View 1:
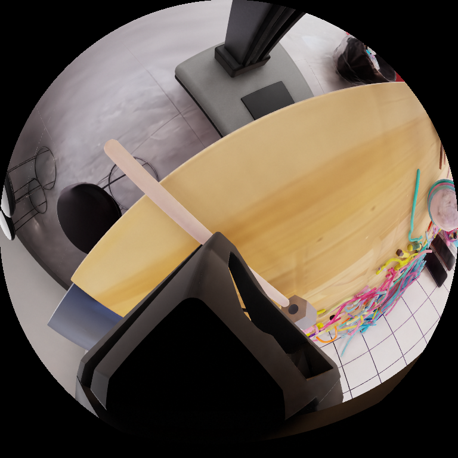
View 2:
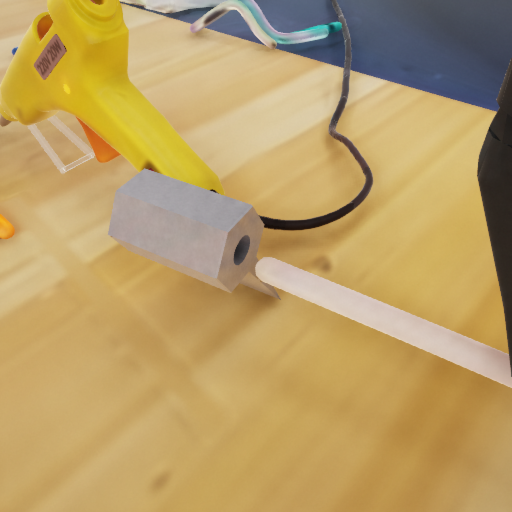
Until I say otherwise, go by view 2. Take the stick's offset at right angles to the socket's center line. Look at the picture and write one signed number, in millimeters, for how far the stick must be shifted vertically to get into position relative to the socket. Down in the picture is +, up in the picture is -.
-3 mm
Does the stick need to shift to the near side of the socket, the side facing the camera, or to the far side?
near
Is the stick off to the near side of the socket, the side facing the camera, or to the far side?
far
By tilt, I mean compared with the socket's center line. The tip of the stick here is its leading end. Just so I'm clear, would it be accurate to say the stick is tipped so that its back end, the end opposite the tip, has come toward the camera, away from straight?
No
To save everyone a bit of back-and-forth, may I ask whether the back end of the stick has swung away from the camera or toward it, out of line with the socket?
Away
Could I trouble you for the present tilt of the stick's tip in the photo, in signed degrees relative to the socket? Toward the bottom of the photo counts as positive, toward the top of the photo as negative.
-2°
